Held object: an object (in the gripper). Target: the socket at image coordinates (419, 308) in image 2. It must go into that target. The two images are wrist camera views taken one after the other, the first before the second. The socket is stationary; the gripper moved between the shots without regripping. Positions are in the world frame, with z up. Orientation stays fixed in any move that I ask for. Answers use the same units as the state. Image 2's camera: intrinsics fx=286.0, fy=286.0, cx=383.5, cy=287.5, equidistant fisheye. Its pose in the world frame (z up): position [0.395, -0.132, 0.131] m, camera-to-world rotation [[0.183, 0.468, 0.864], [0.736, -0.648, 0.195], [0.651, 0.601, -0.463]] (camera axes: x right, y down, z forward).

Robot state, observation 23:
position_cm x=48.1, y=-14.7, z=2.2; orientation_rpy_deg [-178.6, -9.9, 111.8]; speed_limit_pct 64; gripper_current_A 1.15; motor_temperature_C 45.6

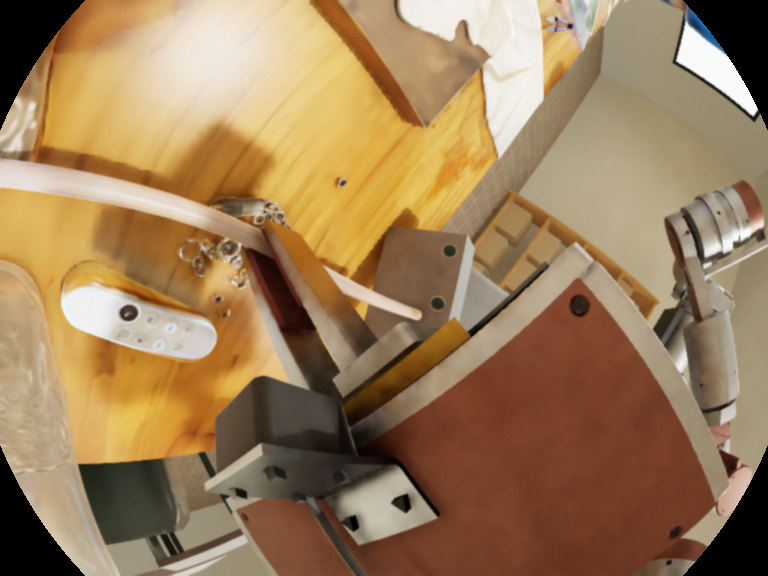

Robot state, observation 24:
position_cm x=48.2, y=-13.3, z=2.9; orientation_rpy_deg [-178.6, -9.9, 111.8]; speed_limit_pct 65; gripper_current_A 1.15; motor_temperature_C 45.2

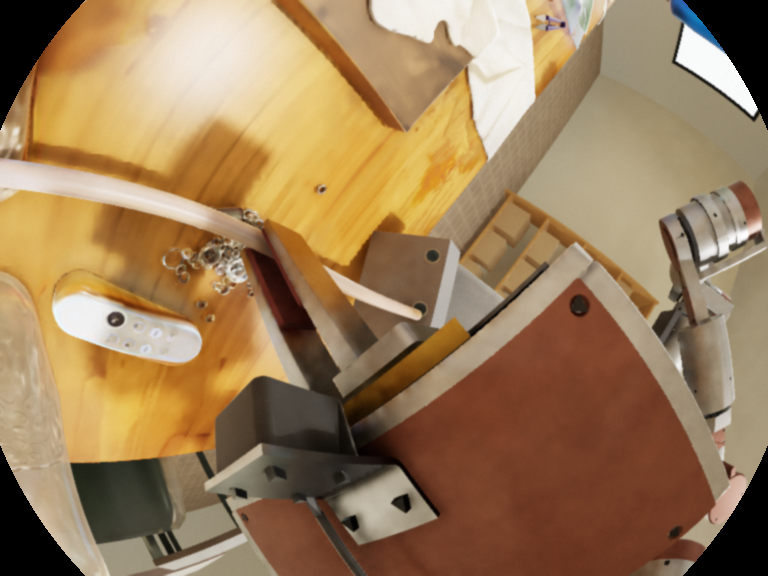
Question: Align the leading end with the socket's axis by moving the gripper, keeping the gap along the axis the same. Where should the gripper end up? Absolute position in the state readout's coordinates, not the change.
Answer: x=48.0, y=-12.8, z=2.6
